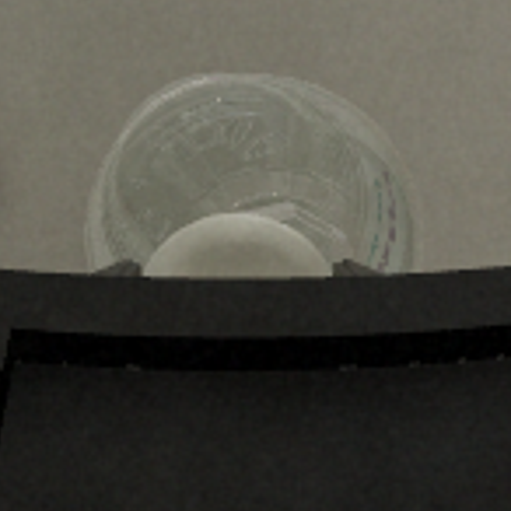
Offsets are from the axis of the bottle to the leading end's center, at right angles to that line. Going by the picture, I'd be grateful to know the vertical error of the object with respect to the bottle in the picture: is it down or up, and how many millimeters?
Down, 2.8 mm
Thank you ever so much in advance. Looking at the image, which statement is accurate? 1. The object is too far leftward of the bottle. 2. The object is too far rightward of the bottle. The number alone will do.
1
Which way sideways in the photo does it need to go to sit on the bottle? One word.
right
